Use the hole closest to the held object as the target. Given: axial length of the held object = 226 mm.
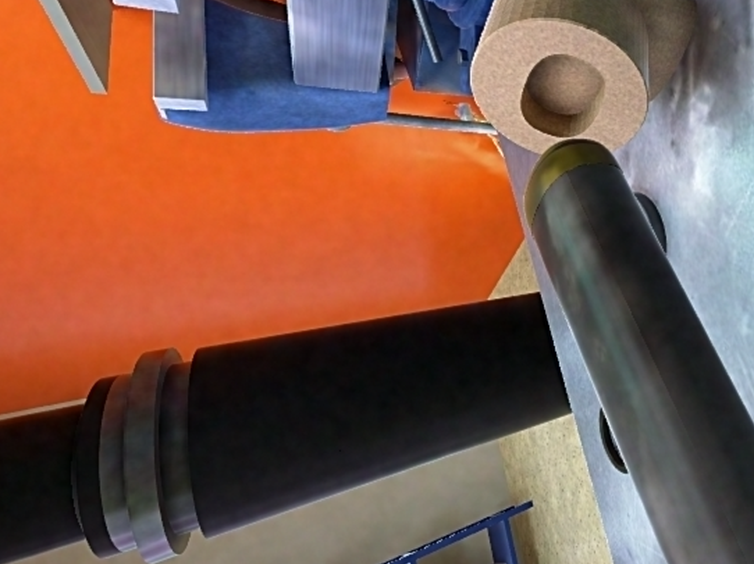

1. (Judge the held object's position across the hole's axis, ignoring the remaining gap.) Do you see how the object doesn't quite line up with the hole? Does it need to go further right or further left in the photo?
It needs to go further left.

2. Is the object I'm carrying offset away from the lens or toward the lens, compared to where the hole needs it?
It's offset toward the lens.

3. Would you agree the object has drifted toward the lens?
Yes

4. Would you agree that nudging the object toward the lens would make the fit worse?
Yes

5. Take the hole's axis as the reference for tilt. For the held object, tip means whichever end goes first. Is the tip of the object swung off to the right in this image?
No.

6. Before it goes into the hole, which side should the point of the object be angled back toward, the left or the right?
It should be angled back toward the right.

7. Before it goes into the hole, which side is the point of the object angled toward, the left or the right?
It's angled toward the left.
